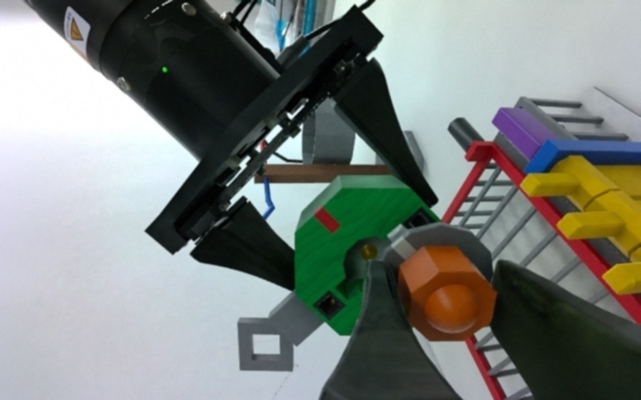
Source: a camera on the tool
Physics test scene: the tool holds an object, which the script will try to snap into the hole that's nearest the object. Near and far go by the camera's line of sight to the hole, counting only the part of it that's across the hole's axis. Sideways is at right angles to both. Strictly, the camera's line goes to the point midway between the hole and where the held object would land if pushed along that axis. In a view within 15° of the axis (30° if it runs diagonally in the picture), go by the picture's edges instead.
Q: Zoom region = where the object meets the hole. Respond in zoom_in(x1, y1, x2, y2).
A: zoom_in(300, 140, 560, 400)
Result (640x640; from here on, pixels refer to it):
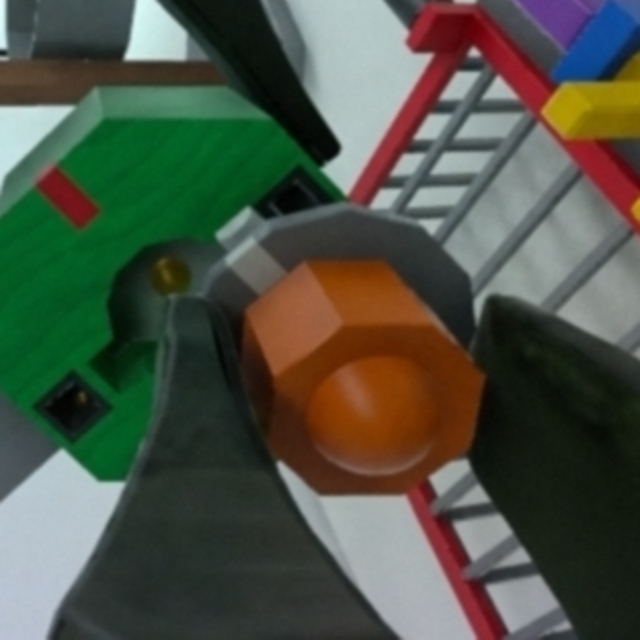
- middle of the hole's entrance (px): [181, 309]
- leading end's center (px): [301, 286]
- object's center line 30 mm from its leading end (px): [369, 404]
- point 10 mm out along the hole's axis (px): [190, 333]
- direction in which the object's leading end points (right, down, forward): [0.00, -0.34, 0.94]
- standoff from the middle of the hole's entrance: 7.0 mm
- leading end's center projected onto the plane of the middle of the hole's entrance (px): [290, 272]
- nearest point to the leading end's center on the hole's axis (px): [187, 326]
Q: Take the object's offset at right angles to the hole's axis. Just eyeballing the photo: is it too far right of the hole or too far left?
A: It's too far right.
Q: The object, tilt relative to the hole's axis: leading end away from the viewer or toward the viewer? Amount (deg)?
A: toward, 8.0 degrees
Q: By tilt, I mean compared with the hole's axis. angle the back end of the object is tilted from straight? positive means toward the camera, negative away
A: -8.0°
